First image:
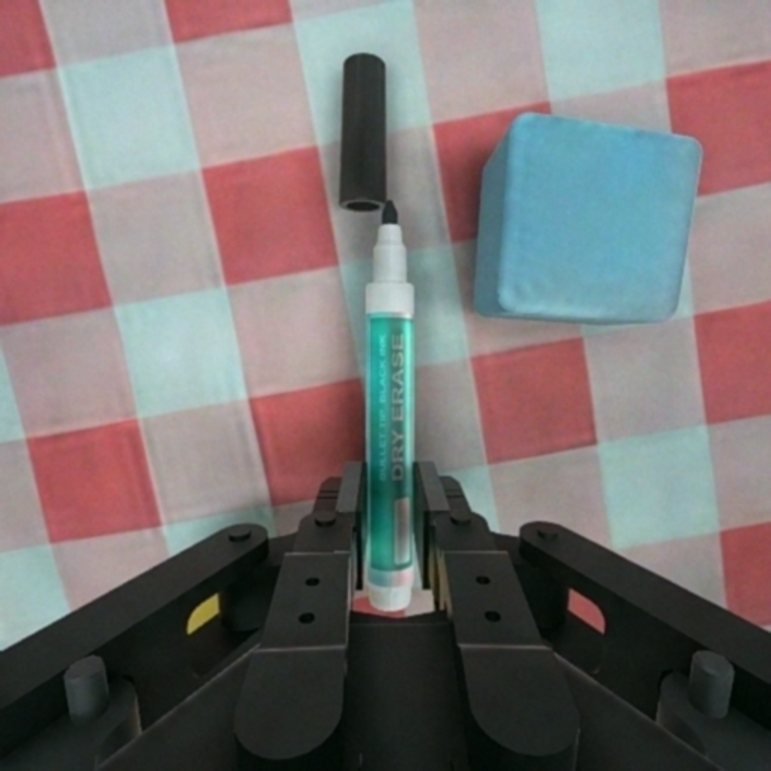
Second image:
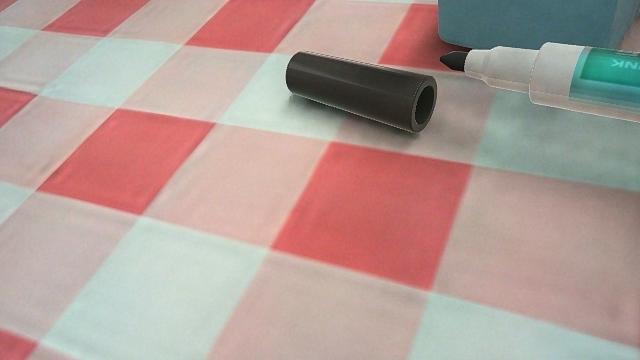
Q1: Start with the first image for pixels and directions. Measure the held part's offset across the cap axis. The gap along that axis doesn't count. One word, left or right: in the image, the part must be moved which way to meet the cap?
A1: left
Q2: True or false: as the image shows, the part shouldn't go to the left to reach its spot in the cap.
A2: False
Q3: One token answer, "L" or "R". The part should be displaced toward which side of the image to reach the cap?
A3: L
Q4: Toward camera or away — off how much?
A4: 10.0 mm toward the camera.
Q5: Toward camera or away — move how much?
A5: 10.0 mm away from the camera.
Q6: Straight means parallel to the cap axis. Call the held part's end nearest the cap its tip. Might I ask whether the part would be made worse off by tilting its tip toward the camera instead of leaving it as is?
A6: No
